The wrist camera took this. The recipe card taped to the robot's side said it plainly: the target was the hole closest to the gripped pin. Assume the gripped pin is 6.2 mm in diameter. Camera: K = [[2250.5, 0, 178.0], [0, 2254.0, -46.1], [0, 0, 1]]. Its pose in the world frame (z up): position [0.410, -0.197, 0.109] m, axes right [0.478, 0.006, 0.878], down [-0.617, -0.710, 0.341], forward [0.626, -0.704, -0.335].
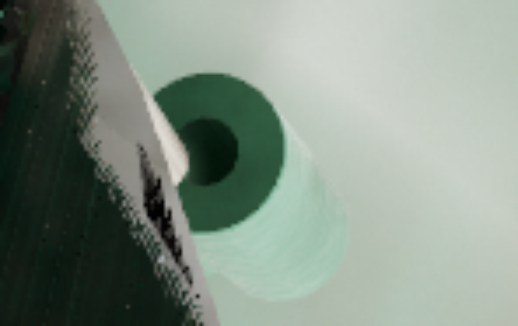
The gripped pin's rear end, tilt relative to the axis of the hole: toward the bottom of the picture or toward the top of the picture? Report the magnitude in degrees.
Unclear from this view: somewhere between 31.0° up and 10.0° down. I'd look again from closer, or from another side.
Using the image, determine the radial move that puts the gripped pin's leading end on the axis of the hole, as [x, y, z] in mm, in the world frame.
[3.3, 1.9, 1.3]
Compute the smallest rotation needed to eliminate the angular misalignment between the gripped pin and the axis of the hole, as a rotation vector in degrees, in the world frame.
[2, 1, 6]
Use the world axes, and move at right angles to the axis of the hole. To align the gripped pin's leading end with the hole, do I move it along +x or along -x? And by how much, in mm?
3 mm +x
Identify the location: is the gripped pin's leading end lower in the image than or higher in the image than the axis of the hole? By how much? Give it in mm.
3 mm lower
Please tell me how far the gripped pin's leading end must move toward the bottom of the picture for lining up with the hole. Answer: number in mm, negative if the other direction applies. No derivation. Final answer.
-3
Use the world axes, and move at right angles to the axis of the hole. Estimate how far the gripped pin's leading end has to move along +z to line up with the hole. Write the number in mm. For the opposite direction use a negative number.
+1
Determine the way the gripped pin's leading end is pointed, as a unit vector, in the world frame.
[0.40, -0.91, 0.04]
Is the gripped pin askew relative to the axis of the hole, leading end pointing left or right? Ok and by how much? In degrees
Can't tell exactly from this view: somewhere between 34.0° left and 7.0° right. A closer look or another angle would help.
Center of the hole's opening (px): (204, 151)
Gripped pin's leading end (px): (157, 165)
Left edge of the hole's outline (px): (170, 153)
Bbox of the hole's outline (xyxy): [170, 117, 238, 186]
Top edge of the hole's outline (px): (204, 117)
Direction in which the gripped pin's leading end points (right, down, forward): [0.22, 0.41, 0.88]
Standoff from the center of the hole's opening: 7 mm
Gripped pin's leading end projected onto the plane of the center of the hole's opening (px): (176, 182)
